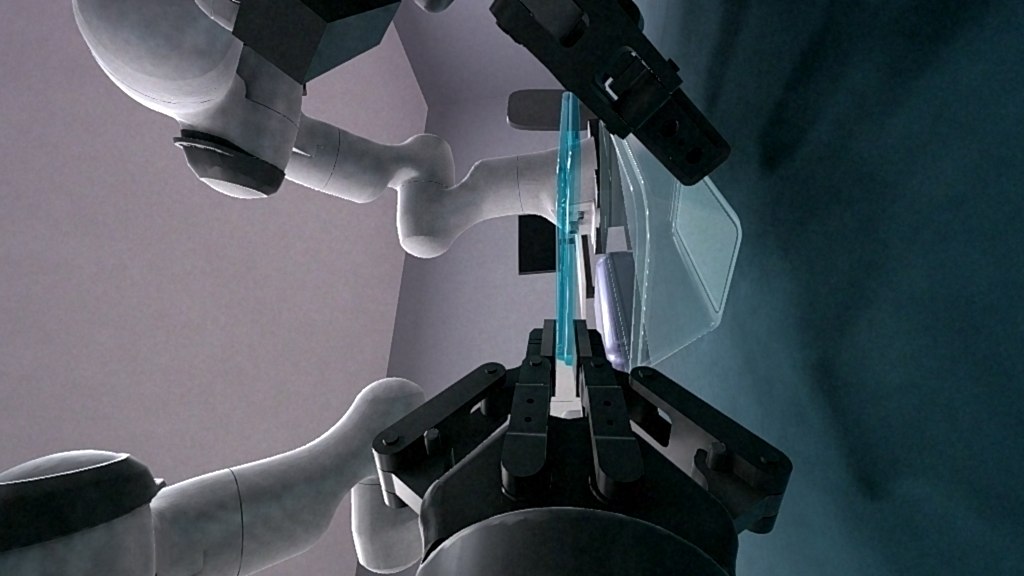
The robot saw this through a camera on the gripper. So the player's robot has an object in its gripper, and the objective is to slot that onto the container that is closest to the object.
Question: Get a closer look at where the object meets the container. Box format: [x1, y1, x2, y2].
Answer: [380, 0, 870, 490]
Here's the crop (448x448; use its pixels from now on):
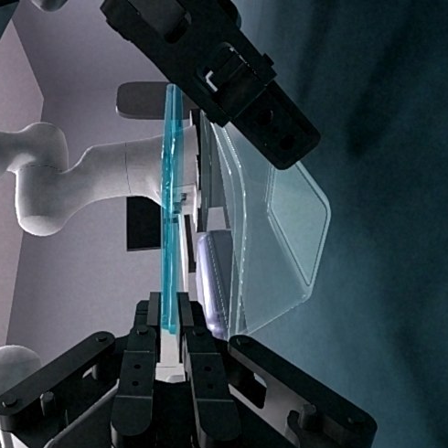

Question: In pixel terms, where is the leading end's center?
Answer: (178, 202)

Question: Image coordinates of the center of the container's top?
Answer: (213, 214)

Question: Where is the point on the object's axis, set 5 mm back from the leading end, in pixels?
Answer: (170, 202)

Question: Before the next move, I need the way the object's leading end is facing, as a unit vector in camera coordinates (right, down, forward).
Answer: [0.99, 0.02, -0.14]

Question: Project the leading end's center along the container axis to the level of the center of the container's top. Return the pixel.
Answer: (213, 199)

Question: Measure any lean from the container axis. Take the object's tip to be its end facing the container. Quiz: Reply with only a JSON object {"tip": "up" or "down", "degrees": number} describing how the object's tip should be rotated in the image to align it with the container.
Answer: {"tip": "up", "degrees": 6}

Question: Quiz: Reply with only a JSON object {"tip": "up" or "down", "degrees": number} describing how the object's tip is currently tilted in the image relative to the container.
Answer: {"tip": "down", "degrees": 6}

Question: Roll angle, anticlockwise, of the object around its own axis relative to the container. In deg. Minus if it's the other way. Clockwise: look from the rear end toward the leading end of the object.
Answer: 1

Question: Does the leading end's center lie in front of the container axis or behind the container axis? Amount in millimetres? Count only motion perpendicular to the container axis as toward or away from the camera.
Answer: Hard to tell from this view: probably between 16.0 mm in front and 6.0 mm behind. A closer look or another angle would help.

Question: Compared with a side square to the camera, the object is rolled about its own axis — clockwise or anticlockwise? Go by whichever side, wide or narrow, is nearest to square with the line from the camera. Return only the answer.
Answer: clockwise

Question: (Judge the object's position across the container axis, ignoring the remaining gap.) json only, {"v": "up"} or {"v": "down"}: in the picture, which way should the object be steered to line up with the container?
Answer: {"v": "down"}

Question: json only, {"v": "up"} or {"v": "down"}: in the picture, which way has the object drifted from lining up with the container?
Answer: {"v": "up"}
